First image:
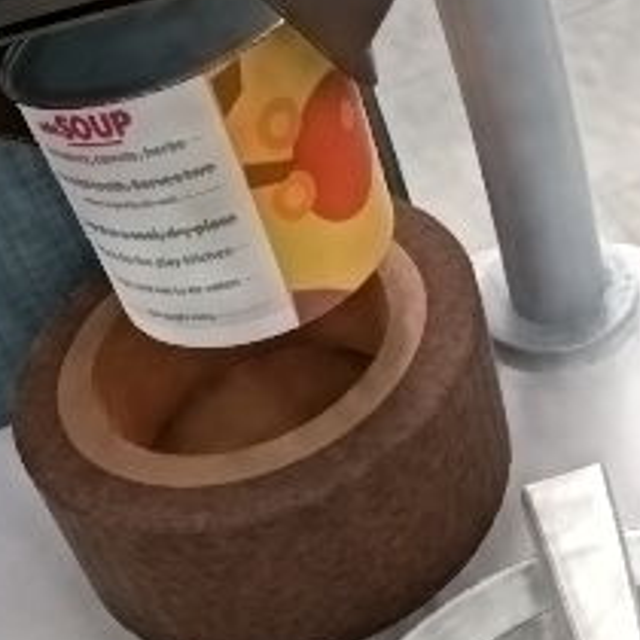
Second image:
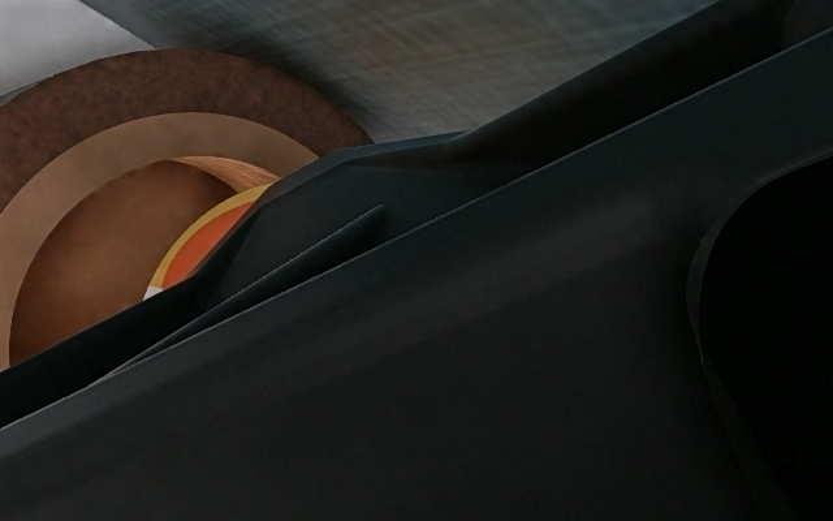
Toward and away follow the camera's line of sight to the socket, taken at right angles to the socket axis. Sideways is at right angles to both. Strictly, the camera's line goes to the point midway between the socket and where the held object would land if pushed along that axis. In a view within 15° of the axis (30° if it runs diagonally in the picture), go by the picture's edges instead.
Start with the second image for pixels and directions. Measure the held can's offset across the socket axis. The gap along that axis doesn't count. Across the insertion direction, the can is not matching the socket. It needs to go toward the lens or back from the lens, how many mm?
Toward the lens, 10.3 mm.

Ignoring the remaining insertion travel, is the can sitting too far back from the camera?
Yes.

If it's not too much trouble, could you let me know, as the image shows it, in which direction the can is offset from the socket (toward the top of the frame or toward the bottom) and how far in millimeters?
Toward the top of the frame, 4.5 mm

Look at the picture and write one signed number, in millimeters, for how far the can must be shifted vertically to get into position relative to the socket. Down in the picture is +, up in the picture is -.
+4.5 mm
